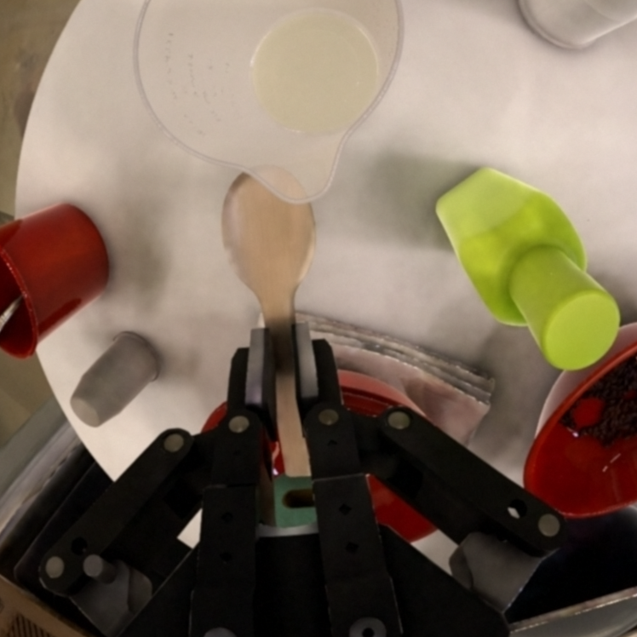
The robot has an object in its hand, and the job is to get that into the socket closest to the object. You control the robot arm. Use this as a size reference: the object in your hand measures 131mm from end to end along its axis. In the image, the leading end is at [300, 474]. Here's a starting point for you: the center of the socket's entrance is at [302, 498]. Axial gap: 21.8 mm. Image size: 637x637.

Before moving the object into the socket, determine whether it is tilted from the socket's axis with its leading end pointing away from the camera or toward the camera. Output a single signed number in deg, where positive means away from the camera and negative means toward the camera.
-8

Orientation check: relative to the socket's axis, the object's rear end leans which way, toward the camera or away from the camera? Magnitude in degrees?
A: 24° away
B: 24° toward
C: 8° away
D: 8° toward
C

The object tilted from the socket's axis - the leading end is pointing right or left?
left

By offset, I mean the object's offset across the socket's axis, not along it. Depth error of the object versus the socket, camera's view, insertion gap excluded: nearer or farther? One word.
nearer

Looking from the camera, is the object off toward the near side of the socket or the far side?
Near side

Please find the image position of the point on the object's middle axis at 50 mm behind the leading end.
[286, 379]

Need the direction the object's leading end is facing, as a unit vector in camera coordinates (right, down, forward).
[0.09, 0.96, 0.28]

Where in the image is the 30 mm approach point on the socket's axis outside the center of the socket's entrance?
[290, 461]

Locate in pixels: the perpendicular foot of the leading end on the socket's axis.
[294, 472]

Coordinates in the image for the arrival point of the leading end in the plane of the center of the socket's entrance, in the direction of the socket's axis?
[308, 500]
